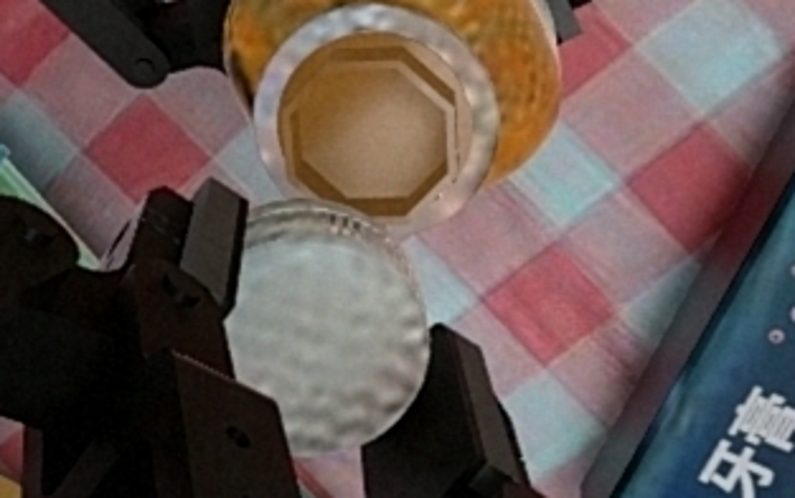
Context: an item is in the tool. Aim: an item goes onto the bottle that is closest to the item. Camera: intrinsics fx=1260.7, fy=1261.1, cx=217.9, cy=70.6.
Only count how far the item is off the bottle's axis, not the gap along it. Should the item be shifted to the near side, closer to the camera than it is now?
Yes
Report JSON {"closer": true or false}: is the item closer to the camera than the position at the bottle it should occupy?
{"closer": false}
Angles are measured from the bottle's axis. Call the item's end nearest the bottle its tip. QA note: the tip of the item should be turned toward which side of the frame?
Right
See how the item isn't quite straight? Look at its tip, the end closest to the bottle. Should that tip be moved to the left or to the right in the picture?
Right
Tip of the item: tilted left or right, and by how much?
Left by 8°
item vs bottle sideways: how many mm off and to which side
3 mm, left
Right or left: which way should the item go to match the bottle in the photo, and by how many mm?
Right, 3 mm
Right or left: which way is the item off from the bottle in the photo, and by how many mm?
Left, 3 mm
